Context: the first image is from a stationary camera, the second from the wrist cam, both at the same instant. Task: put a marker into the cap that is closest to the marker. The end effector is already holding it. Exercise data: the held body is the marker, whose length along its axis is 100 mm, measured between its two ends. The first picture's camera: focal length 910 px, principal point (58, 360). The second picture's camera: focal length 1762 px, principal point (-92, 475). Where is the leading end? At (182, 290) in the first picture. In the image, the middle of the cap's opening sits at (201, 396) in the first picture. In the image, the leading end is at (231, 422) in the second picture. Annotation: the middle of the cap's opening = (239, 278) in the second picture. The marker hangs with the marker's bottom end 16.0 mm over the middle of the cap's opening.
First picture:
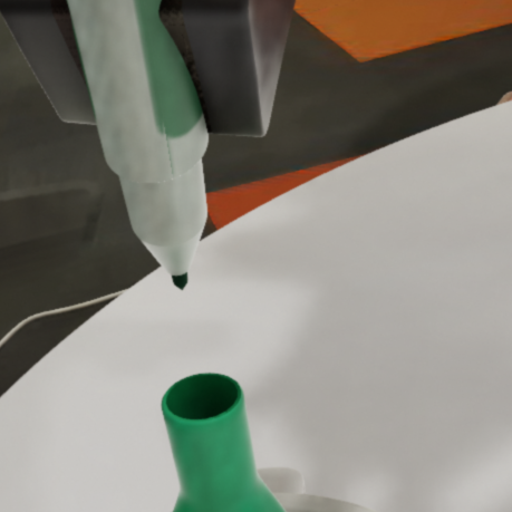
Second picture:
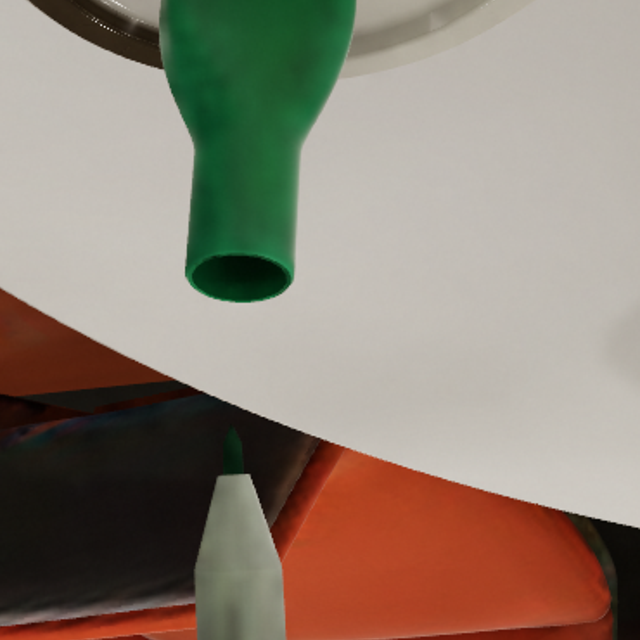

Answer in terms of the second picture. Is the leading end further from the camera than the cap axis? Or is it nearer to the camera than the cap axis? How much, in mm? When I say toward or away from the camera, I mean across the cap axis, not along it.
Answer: 0.5 mm nearer

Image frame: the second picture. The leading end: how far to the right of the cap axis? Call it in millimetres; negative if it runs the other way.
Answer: 0.1

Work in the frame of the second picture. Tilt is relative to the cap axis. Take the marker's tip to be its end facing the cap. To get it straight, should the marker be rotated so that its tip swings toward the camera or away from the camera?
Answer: Away from the camera

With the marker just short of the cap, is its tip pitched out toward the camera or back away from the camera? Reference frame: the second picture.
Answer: Out toward the camera

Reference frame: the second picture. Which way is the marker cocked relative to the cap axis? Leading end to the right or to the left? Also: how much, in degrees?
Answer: 6° left

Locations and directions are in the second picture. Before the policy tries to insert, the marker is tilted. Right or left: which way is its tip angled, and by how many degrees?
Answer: Left, 6 degrees

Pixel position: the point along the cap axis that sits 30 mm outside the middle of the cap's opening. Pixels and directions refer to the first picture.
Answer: (159, 187)

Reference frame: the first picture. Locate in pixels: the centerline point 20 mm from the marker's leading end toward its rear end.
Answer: (161, 178)

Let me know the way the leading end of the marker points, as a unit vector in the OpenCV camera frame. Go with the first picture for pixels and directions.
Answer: [0.22, 0.51, 0.83]

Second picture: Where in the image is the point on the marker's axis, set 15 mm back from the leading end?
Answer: (238, 578)

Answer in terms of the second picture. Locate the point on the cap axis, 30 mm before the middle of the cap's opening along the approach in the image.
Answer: (220, 560)

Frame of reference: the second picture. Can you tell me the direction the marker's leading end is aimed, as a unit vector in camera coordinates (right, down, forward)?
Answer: [-0.05, -1.00, 0.00]

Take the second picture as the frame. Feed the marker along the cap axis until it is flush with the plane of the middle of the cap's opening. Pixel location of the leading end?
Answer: (240, 276)

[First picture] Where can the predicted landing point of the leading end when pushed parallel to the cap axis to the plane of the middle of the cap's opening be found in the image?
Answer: (203, 394)
